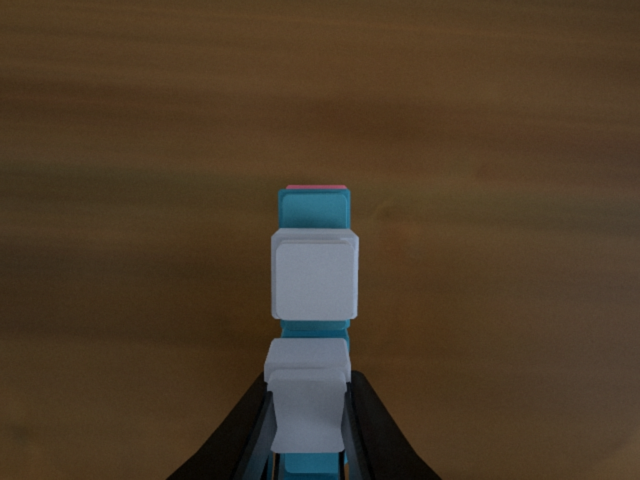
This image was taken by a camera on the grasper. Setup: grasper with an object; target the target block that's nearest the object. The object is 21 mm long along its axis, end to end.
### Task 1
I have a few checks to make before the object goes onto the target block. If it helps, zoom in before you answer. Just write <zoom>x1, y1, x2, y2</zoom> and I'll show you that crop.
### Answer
<zoom>190, 160, 510, 480</zoom>
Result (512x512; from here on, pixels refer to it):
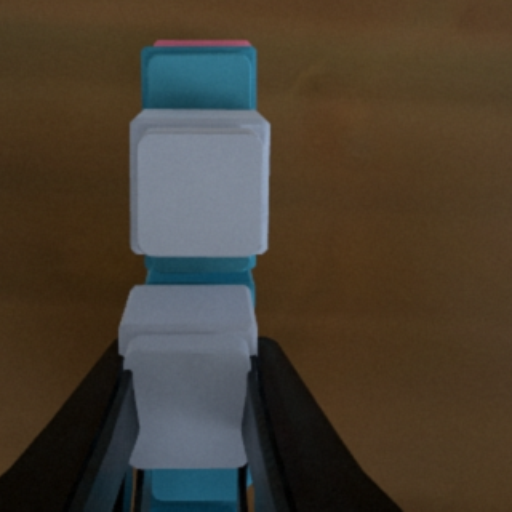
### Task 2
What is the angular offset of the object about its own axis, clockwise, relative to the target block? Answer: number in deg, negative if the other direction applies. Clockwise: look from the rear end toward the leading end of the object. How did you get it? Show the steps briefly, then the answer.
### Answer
Across its leading end, its midline runs from (132, 341) to (249, 340)
Matched to the target block, that would run from (132, 340) to (249, 341)
So it's rolled about 1° counterclockwise
So: -1
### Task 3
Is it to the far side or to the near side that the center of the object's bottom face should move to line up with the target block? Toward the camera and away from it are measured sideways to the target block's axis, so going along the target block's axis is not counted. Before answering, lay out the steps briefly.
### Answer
Leading end at (190, 341), target block at (199, 403)
Gap along the axis ≈ 1.8 mm
Pushed straight on, it lands at (191, 336)
Its miss has a component of 67.1 px to the near side
Scale that way ≈ 5.44 px/mm
Offset = 67.1 / 5.44 = 12.3 mm
So: far side
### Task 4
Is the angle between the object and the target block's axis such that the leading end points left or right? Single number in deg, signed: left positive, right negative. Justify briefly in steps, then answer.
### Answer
Leading end at (190, 341)
20 mm back along its center line: (187, 408)
If it were straight, that would be at (188, 408)
The difference has a component of 1.3 px left
At about 7.27 px/mm, that's 1.3 / 7.27 = 0.2 mm
Its rear end leans asin(0.2 / 20) = 1° that way, so its leading end points right
So: -1
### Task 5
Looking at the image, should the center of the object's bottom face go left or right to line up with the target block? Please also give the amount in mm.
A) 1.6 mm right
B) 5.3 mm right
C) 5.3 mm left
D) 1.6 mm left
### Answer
A
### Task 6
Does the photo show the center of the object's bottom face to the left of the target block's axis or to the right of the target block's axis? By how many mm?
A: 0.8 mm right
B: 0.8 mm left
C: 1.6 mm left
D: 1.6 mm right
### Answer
C
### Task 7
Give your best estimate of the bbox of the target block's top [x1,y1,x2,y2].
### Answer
[148, 300, 250, 502]
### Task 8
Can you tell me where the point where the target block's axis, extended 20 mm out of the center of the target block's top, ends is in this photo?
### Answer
(199, 482)
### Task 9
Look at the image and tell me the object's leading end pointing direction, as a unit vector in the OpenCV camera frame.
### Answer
[0.00, -0.12, 0.99]
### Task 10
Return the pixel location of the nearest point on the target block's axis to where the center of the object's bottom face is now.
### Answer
(199, 409)
